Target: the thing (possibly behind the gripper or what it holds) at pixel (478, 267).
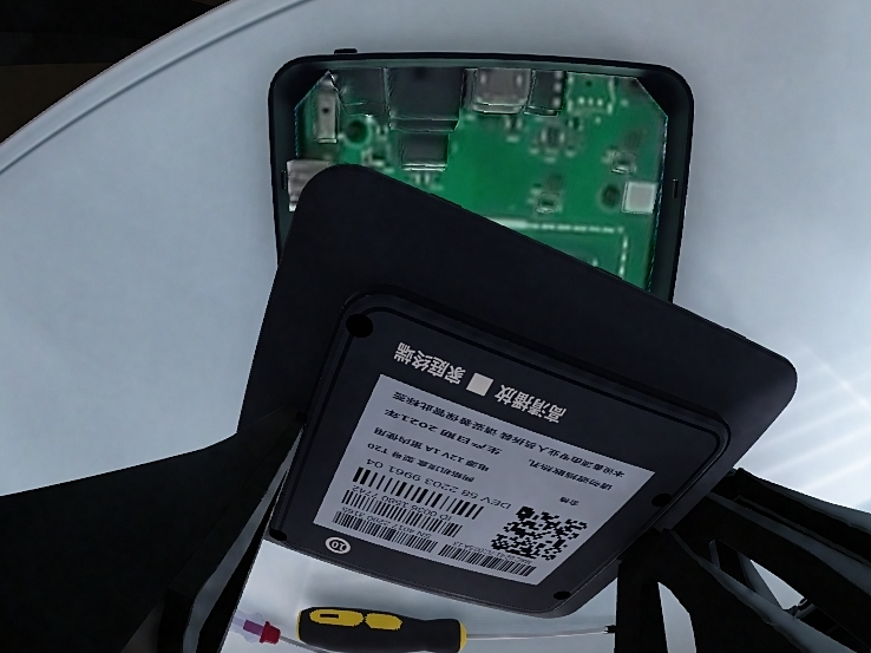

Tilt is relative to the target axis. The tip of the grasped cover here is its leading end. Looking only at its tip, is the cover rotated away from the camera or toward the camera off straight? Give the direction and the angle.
Toward the camera, 7°
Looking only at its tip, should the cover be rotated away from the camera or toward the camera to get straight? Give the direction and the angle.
Away from the camera, 7°
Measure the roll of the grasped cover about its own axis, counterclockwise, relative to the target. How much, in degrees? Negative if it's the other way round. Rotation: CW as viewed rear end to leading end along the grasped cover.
-23
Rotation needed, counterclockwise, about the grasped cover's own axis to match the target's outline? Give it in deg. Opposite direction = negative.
23
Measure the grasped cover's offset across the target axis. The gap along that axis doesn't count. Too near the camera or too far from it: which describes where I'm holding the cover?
Too far from it.
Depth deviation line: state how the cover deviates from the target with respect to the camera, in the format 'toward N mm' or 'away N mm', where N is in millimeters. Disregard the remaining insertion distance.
away 33.1 mm
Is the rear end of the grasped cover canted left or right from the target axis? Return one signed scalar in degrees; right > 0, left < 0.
-2
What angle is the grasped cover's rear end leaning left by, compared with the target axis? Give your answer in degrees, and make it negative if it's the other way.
2
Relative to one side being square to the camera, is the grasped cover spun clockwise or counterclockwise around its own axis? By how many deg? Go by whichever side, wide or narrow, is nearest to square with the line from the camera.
clockwise, 24°
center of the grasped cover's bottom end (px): (481, 464)
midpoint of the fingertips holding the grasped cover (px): (480, 500)
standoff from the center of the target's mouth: 39.2 mm
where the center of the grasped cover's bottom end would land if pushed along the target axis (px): (479, 377)
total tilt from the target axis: 7°
